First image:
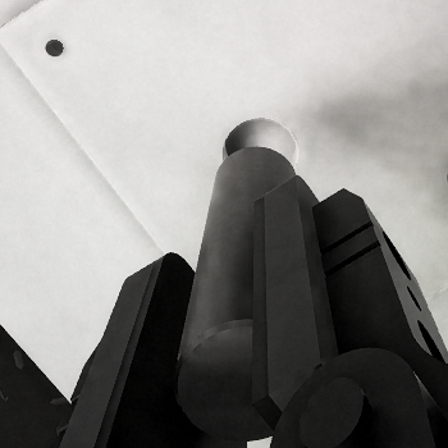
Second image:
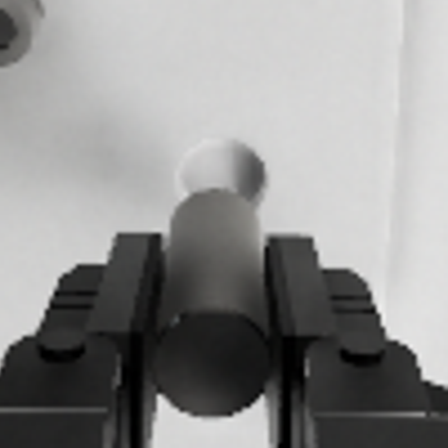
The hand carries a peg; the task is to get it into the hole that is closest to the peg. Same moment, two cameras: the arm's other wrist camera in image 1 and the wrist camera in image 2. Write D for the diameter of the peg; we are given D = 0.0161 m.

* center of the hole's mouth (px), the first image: (260,154)
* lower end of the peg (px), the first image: (256,184)
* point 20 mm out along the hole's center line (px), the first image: (260,194)
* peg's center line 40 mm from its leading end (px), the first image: (249,327)
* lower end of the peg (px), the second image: (215,231)
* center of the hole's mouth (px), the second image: (221,181)
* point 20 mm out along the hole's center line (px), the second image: (219,217)
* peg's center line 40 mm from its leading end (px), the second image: (212,334)
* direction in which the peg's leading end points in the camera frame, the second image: [-0.01, -0.26, 0.97]
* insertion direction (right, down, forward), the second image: [0.00, -0.27, 0.96]
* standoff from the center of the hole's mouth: 20 mm
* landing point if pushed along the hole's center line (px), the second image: (217,193)
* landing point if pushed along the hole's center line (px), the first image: (257,144)
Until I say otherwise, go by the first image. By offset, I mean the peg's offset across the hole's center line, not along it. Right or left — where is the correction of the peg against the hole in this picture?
Right
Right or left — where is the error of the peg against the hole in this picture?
Left
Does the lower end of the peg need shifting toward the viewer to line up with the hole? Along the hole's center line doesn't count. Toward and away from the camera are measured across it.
no
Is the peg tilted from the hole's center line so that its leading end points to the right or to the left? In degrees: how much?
right, 1 deg
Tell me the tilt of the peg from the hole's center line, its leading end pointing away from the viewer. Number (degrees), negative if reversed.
-1
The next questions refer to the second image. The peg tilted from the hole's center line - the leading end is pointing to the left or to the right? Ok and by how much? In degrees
left, 1 deg
